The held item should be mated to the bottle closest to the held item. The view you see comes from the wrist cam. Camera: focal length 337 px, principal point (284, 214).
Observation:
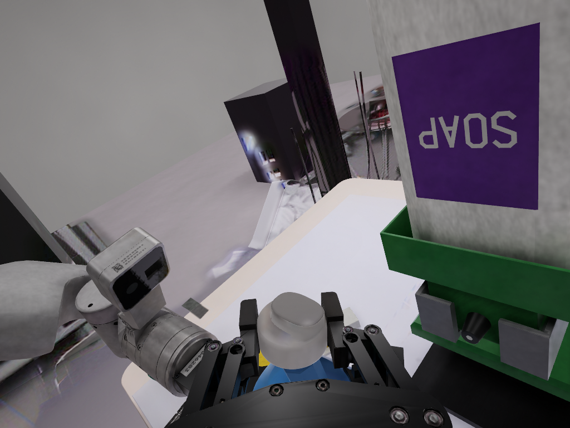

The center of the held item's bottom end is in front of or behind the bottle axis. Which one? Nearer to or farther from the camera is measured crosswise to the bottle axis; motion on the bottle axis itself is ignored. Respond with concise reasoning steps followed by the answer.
Bottom at (293, 340), bottle at (297, 357)
Gap along the axis ≈ 5.1 mm
Pushed straight on, it lands at (296, 346)
Its miss has a component of 9.9 px away from the viewer
Scale that way ≈ 1.62 px/mm
Offset = 9.9 / 1.62 = 6.1 mm
Answer: behind
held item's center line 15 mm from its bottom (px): (291, 317)
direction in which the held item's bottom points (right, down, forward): [0.07, 0.88, 0.47]
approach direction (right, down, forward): [0.33, 0.83, 0.45]
